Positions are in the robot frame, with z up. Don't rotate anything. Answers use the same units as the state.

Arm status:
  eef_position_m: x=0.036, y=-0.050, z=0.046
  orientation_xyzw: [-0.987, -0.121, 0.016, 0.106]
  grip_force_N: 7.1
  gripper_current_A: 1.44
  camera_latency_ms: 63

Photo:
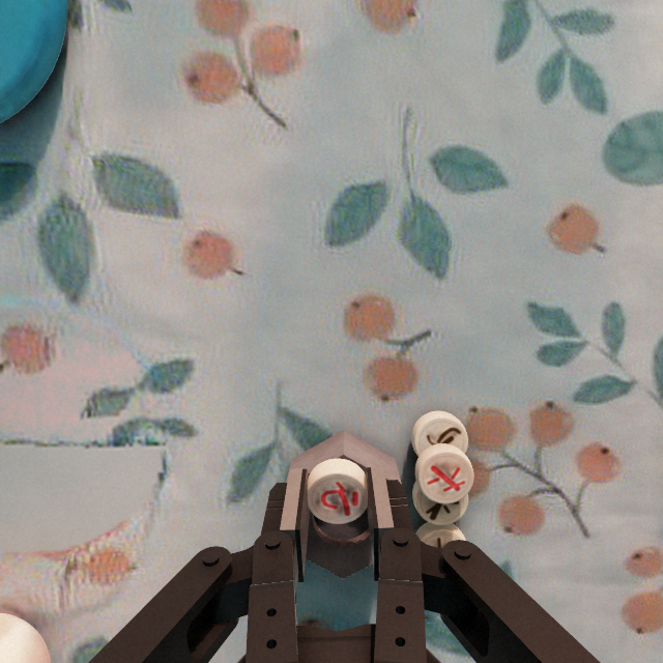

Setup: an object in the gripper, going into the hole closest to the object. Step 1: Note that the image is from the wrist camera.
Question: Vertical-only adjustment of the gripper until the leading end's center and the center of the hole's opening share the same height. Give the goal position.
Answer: x=0.036, y=-0.050, z=0.041
